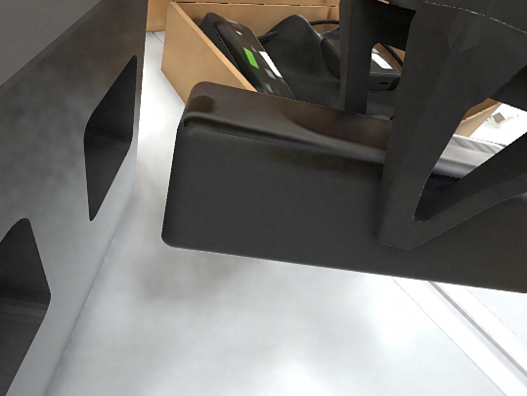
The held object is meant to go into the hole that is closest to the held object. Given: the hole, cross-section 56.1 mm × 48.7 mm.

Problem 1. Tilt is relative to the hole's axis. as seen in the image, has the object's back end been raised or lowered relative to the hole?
it's been raised.
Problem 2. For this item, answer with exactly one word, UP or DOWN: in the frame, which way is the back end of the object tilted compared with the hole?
UP
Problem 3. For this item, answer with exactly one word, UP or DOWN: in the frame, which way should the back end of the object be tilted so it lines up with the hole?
DOWN
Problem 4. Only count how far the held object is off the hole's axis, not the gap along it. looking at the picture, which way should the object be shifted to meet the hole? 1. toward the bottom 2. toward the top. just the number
2
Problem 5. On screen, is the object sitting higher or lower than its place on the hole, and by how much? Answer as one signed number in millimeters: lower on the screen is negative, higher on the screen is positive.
-2.1 mm
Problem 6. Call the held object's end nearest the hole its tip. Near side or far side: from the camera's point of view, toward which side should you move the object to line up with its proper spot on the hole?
Far side
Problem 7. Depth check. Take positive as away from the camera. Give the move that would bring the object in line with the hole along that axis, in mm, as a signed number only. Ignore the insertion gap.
+15.0
